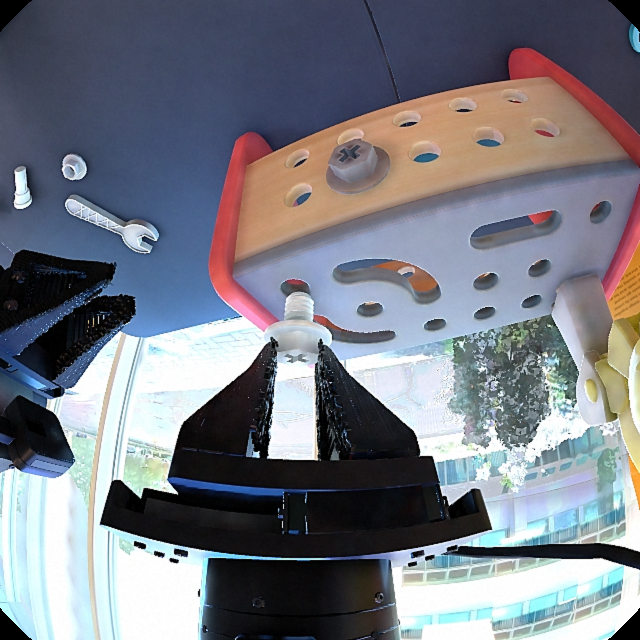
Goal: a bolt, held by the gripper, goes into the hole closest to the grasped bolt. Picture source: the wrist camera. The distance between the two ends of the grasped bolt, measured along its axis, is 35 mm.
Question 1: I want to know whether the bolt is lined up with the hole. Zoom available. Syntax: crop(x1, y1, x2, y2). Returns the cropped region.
crop(220, 250, 360, 390)
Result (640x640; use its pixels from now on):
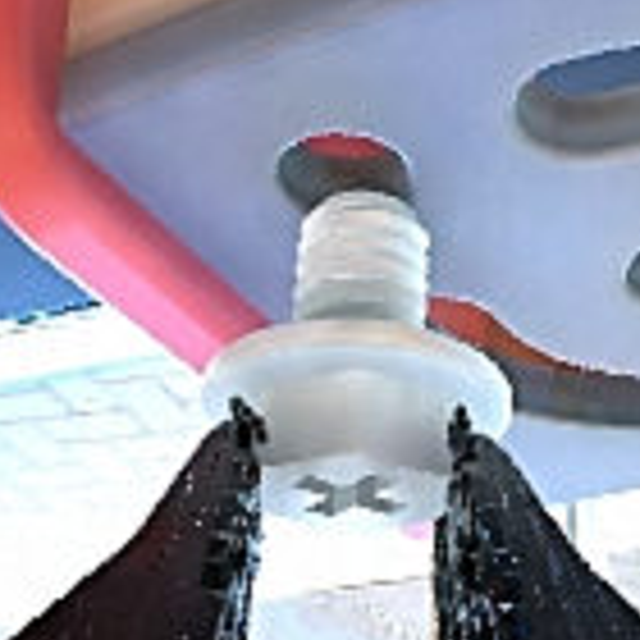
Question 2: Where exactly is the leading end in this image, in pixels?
(361, 222)
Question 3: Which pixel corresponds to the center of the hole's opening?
(342, 177)
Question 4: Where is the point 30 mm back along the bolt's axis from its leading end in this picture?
(349, 452)
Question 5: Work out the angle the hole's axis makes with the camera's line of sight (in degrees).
53°
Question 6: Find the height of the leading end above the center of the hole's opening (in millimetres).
2.3 mm
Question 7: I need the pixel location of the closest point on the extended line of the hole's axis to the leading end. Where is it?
(341, 193)
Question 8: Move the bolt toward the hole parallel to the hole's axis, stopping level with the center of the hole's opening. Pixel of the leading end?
(362, 206)
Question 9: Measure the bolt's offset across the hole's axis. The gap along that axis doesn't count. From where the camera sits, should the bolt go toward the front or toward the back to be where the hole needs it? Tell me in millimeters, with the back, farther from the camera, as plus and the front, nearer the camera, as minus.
-5.5 mm
